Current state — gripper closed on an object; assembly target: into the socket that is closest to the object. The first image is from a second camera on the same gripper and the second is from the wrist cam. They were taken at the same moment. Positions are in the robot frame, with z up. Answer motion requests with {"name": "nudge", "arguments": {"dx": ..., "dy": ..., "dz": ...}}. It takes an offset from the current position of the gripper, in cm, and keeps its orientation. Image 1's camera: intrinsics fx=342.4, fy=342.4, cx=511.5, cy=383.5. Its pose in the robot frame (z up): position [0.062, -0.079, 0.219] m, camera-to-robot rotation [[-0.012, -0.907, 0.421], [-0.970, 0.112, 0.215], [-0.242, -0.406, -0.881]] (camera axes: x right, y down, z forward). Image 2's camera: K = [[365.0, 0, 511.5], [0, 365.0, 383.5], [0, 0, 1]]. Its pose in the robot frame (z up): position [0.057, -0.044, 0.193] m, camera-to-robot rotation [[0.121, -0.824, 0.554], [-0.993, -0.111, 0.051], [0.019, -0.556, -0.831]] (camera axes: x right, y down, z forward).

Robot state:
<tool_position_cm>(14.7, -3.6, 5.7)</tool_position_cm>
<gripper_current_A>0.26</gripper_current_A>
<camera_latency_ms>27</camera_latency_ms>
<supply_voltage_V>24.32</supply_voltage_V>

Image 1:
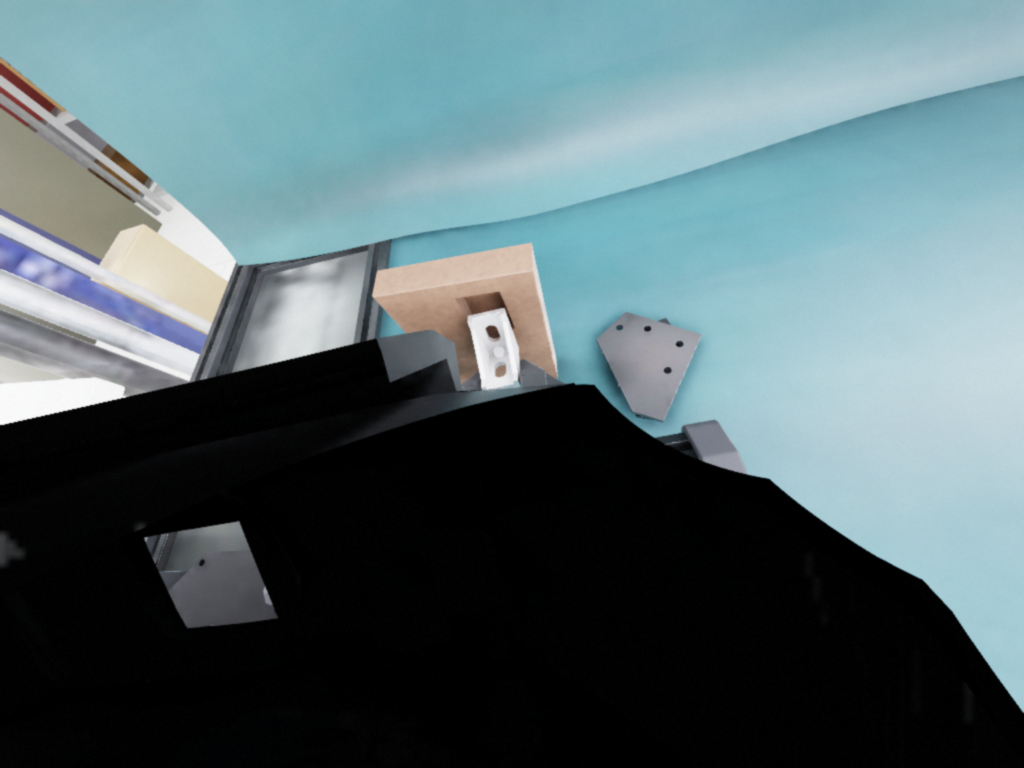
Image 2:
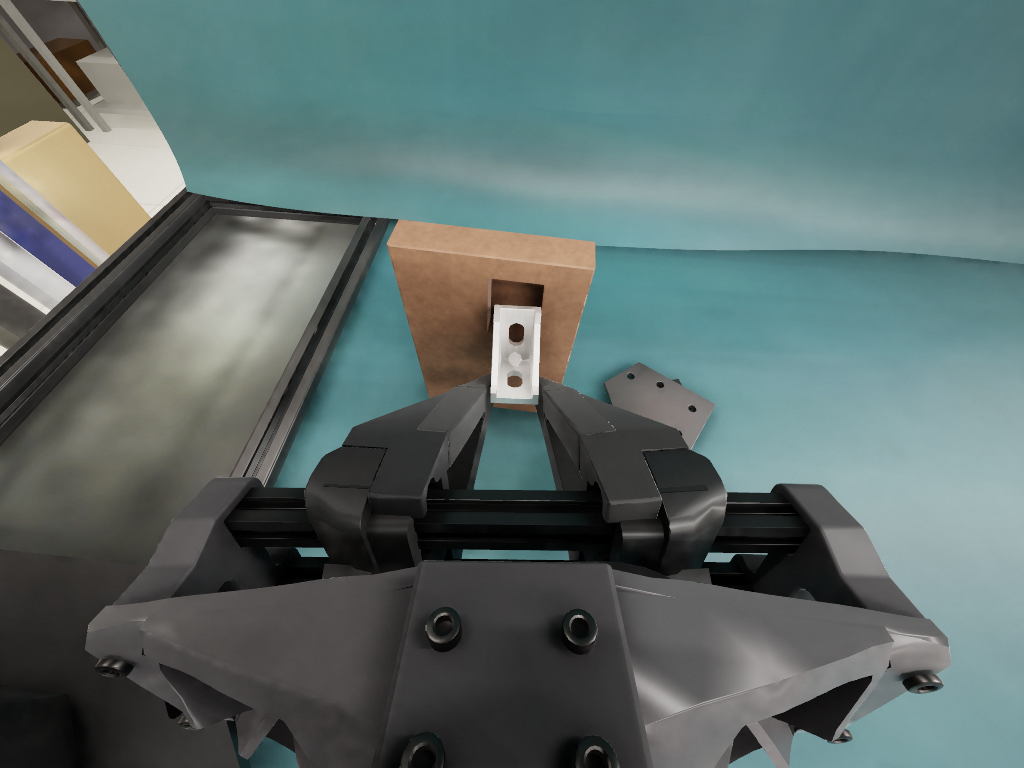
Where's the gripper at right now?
(14.7, -3.6, 5.7)
